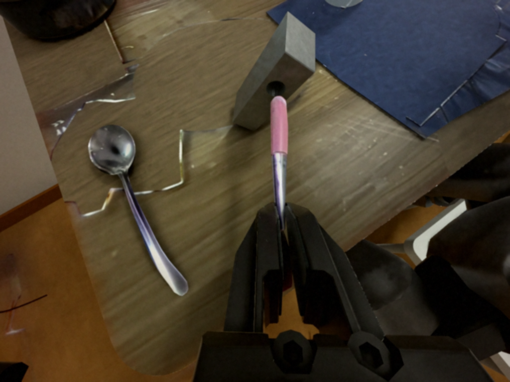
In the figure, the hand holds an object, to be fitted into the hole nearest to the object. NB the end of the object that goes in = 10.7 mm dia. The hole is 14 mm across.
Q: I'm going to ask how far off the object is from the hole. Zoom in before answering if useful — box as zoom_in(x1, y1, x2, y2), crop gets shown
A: zoom_in(220, 50, 320, 150)
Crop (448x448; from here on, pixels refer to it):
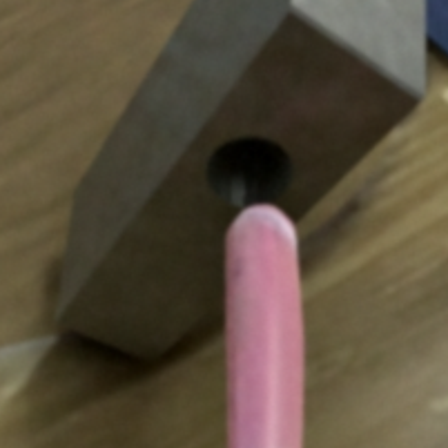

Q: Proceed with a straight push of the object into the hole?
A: Not yet. Swing the object's rear end 4° left, pivoting on its leading end. Move the object 2 mm left and 4 mm away from the camera. Then guide it straight in.

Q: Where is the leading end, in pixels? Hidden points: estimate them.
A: (260, 217)

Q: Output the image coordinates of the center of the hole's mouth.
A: (249, 173)

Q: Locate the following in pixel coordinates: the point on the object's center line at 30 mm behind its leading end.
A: (262, 387)

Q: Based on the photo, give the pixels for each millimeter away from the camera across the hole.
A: 5.0

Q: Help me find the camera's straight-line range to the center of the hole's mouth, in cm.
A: 15.6 cm

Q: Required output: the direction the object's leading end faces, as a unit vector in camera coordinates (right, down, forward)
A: [0.03, -0.95, 0.30]

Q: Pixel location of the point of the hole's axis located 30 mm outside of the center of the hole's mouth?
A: (237, 330)

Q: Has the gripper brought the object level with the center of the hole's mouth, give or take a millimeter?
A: No

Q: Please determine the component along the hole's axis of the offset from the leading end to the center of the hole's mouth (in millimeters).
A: 13 mm

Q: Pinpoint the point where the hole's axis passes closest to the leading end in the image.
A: (244, 237)

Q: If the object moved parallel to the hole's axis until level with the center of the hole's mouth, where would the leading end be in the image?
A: (264, 152)
